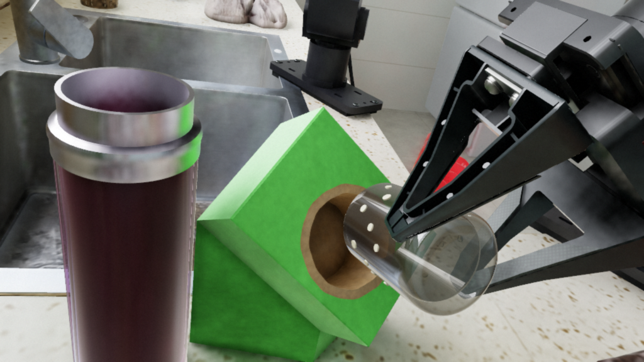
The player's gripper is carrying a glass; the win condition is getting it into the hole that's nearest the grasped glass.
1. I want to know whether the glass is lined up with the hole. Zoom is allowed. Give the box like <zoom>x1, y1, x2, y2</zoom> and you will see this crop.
<zoom>260, 62, 560, 362</zoom>
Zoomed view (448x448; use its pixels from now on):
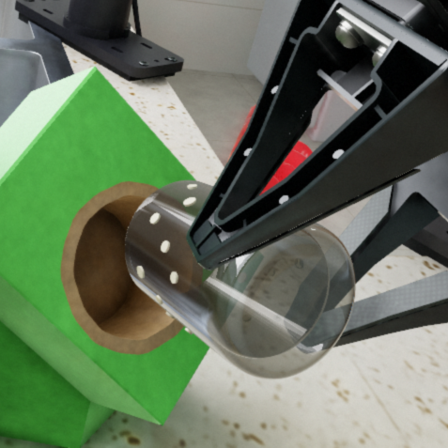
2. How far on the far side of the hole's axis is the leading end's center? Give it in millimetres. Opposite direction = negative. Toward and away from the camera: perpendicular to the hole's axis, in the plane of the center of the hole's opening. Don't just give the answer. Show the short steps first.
Leading end at (177, 239), hole at (136, 267)
Gap along the axis ≈ 10.5 mm
Pushed straight in, it lands at (159, 239)
Its miss has a component of 23.6 px to the far side
Scale that way ≈ 2.31 px/mm
Offset = 23.6 / 2.31 = 10.2 mm
=> +10.2
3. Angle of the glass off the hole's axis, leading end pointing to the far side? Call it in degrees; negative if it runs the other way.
+5
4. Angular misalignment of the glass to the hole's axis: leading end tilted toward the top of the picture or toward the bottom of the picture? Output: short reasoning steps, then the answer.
Leading end at (177, 239)
50 mm back along its center line: (267, 289)
If it were straight, that would be at (284, 237)
The difference has a component of 52.2 px toward the bottom of the picture
At about 3.49 px/mm, that's 52.2 / 3.49 = 15.0 mm
Its tail end leans asin(15.0 / 50) = 17° that way, so its leading end points toward the top of the picture
=> Up
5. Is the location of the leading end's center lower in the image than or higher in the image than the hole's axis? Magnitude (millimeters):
9.7 mm higher
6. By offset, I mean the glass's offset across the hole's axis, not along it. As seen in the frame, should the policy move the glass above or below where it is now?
Below
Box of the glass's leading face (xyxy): [122, 179, 229, 297]
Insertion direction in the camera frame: [-0.52, 0.08, 0.85]
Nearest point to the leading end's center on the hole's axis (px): (153, 267)
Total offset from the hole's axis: 14.1 mm
